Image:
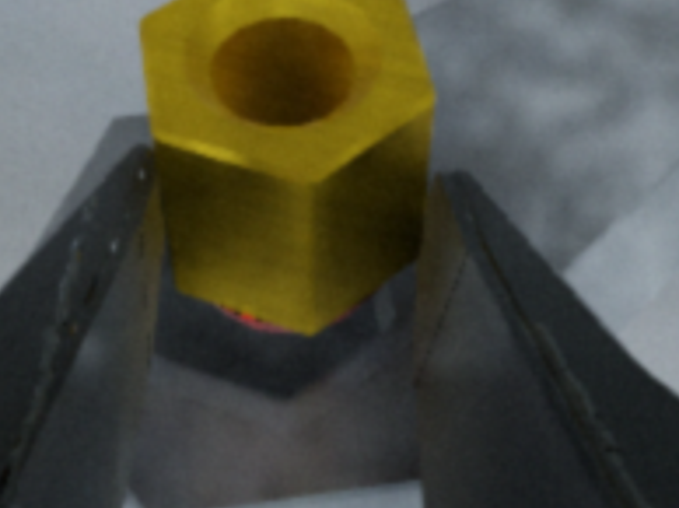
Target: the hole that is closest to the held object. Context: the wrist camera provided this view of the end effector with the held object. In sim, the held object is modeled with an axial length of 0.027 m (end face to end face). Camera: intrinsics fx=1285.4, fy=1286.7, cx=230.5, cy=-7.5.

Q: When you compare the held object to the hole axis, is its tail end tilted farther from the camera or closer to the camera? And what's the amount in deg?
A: closer, 1°
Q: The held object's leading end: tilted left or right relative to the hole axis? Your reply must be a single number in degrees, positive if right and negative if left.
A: 1
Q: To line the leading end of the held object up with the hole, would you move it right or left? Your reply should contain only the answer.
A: left
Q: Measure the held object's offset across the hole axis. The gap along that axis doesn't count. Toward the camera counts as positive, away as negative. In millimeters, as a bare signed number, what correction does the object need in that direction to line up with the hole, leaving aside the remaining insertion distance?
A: -1.9
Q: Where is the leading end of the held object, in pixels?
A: [288, 247]
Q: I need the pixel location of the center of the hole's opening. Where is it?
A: [262, 274]
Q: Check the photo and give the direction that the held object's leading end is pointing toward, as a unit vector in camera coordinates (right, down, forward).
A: [0.05, 0.71, 0.71]
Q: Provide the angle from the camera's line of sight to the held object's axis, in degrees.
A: 34°
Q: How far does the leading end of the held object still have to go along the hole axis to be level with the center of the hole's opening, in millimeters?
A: 7.3 mm
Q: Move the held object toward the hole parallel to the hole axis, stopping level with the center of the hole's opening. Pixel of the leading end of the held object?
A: [288, 291]
